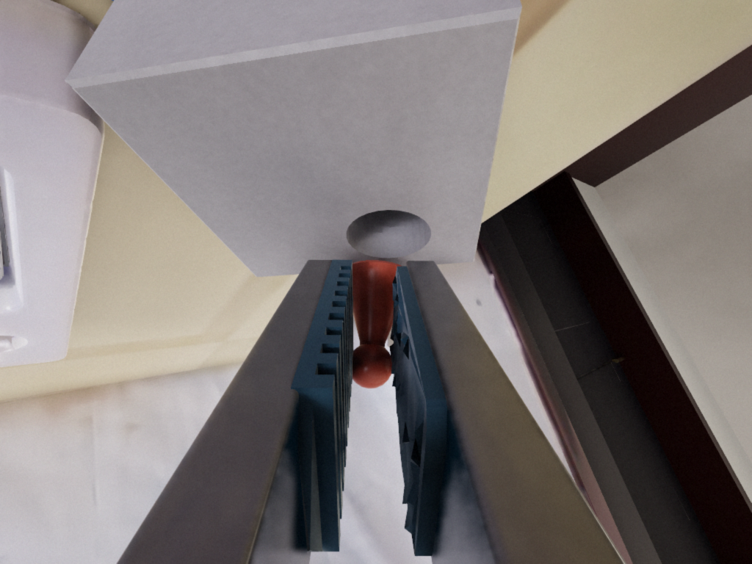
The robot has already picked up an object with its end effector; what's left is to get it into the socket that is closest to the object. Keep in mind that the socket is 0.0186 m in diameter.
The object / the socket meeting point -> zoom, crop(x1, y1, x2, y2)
crop(220, 150, 530, 460)
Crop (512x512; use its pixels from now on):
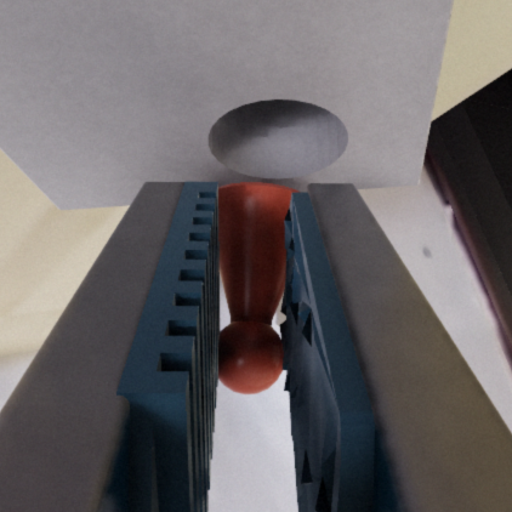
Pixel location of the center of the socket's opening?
[277, 143]
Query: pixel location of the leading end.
[260, 205]
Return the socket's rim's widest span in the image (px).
140 px
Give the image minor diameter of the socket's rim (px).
79 px
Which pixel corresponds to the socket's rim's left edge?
[208, 144]
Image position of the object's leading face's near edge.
[258, 180]
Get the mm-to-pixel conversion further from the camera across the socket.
4.2
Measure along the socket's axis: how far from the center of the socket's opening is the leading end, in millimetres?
4.5 mm
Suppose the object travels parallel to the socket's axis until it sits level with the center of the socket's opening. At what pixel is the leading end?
[260, 178]
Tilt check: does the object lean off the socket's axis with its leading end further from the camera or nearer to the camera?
Nearer
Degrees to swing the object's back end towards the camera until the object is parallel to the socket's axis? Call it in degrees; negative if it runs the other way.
5
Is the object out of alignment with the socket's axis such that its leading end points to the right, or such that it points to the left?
Right
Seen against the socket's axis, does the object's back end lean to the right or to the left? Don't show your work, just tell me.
Left
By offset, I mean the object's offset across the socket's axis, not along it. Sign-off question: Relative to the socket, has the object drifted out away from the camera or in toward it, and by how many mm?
Out away from the camera, 9.1 mm
